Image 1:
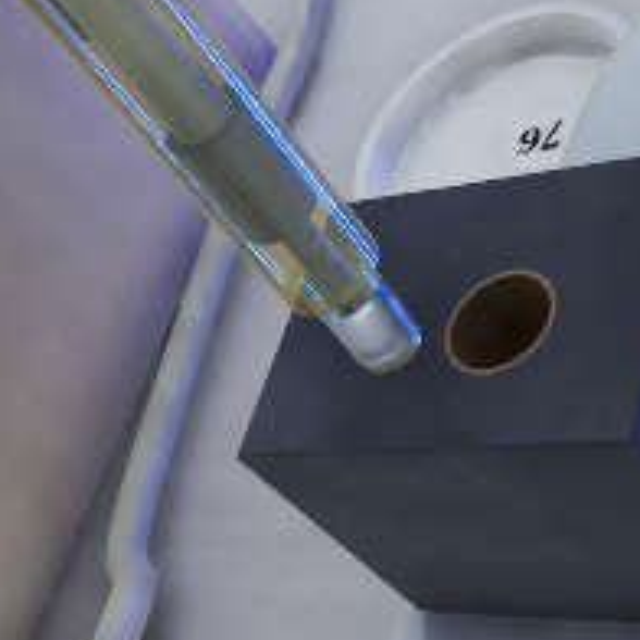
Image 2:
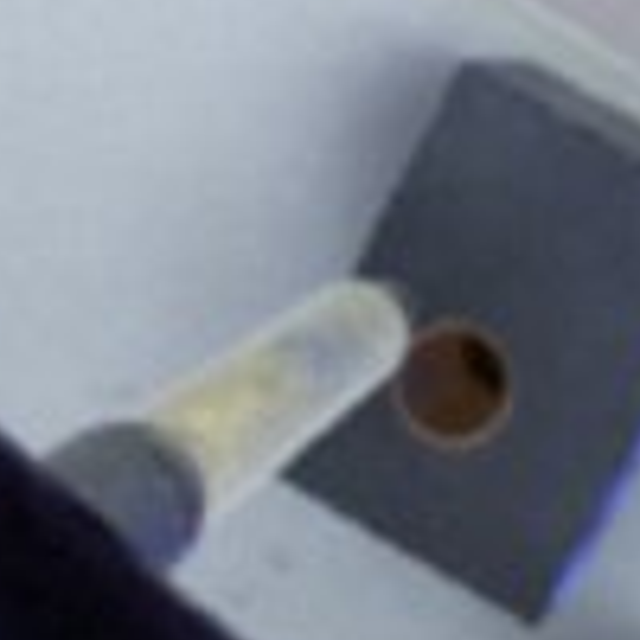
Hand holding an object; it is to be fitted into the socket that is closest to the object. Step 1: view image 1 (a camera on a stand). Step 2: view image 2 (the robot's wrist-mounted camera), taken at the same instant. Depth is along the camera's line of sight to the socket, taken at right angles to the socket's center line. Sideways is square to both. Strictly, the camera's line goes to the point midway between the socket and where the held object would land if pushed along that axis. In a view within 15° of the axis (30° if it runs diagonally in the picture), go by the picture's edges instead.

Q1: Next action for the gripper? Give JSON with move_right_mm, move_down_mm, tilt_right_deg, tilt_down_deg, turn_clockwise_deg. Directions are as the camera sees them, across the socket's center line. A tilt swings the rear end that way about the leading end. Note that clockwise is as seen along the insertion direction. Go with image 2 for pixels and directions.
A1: {"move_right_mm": 5.1, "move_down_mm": 7.7, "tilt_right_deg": -1, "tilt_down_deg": -3, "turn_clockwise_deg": 0}

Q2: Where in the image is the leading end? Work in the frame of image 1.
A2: (391, 346)

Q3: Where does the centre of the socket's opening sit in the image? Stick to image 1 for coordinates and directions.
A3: (499, 321)

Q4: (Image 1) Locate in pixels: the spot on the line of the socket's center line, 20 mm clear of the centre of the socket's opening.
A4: (389, 193)

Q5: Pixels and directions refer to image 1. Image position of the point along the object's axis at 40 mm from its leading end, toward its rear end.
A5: (130, 31)

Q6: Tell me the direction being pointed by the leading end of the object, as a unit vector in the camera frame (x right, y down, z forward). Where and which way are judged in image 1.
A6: [0.48, 0.57, 0.67]

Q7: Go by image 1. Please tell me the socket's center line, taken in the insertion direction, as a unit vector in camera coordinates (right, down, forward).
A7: [0.52, 0.53, 0.67]

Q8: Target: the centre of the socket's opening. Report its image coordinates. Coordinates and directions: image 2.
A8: (452, 384)

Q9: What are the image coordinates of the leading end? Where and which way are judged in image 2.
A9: (382, 313)

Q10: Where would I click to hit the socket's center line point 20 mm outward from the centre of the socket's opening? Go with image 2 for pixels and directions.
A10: (407, 412)

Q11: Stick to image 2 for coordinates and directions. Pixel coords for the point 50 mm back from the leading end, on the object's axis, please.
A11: (242, 415)

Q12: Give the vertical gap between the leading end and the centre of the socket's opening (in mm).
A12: 8 mm

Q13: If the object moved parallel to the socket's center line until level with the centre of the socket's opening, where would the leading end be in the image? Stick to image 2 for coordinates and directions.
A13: (402, 304)

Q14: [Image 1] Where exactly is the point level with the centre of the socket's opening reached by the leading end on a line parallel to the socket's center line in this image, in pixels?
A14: (438, 395)

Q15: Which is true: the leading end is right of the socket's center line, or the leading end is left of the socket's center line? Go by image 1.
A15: left

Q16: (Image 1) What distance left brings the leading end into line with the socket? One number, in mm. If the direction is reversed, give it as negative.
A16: -9
